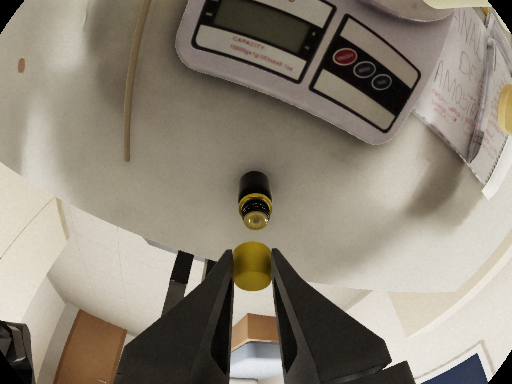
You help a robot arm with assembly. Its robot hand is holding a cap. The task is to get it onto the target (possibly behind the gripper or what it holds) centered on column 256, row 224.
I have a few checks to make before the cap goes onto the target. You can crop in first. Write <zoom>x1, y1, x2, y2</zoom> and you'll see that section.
<zoom>200, 200, 300, 300</zoom>
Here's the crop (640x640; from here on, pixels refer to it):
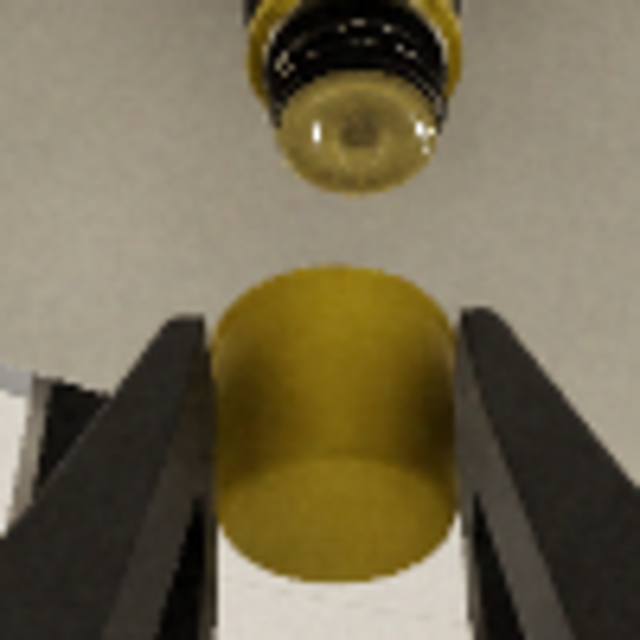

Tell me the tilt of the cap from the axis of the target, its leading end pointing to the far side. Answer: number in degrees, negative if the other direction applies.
3

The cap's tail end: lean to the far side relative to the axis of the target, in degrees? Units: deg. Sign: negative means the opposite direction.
-3

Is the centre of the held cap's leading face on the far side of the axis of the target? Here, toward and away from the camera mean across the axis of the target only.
Yes

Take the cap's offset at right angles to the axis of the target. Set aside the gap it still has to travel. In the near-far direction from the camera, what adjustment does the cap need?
Move it nearer the camera.

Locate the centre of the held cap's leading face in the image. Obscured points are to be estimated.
[334, 353]

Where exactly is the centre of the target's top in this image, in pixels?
[359, 158]

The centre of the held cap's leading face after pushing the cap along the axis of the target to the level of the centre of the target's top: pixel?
[331, 209]

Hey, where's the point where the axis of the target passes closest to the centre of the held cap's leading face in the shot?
[365, 302]

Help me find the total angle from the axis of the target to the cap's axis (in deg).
3 degrees
